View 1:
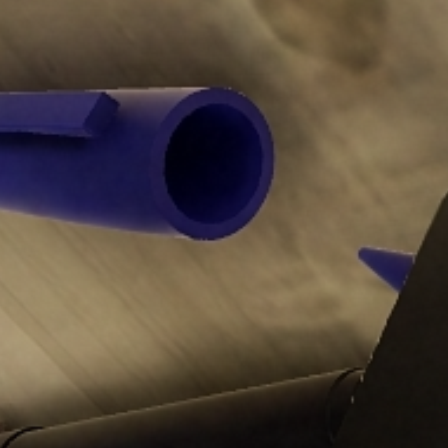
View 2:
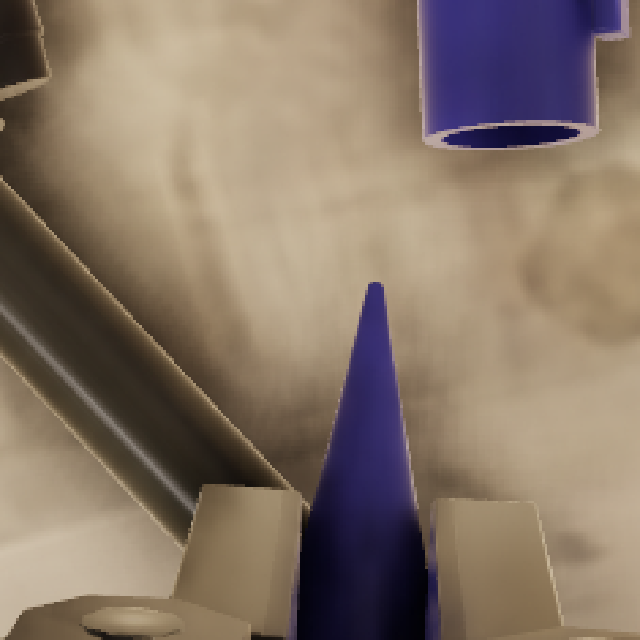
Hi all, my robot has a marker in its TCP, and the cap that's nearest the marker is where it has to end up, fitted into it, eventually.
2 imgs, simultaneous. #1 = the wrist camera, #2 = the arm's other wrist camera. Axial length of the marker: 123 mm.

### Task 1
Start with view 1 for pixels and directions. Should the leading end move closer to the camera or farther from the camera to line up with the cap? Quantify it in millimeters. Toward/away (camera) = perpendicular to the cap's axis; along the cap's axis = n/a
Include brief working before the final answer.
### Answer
View 1: leading end at [361, 252], cap at [215, 163]
View 2: leading end at [375, 282], cap at [510, 136]
Let g be the gap along the axis, d the offset away from view 1's camera, and s the offset downward in view 1
s ≈ 5.8 mm
In view 1 it looks 11.4 mm out along the axis: 0.61 g + 0.79 d - 0.05 s = 11.4
In view 2 it looks 9.3 mm out along the axis: 0.99 g + 0.1 d - 0.12 s = 9.3
Solving: g = 9.3 mm, d = 7.6 mm
Answer: 7.6 mm closer
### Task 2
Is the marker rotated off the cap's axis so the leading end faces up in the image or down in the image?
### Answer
Up
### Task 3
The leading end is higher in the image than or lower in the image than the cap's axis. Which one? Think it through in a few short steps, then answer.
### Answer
Leading end at [361, 252], cap at [215, 163]
Gap along the axis ≈ 9.3 mm
Pushed straight in, it lands at [280, 243]
Its miss has a component of 73.8 px down in the image
Scale that way ≈ 12.74 px/mm
Offset = 73.8 / 12.74 = 5.8 mm
Answer: Lower
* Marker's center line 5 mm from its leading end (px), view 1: [404, 272]
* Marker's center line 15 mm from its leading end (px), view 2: [365, 501]
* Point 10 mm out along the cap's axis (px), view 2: [518, 284]
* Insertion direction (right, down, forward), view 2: [-0.04, -1.00, 0.08]
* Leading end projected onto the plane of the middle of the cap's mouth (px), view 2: [369, 145]
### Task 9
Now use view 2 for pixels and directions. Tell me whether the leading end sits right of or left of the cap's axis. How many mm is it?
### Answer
9.5 mm left
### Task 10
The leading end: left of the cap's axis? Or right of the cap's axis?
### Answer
Left
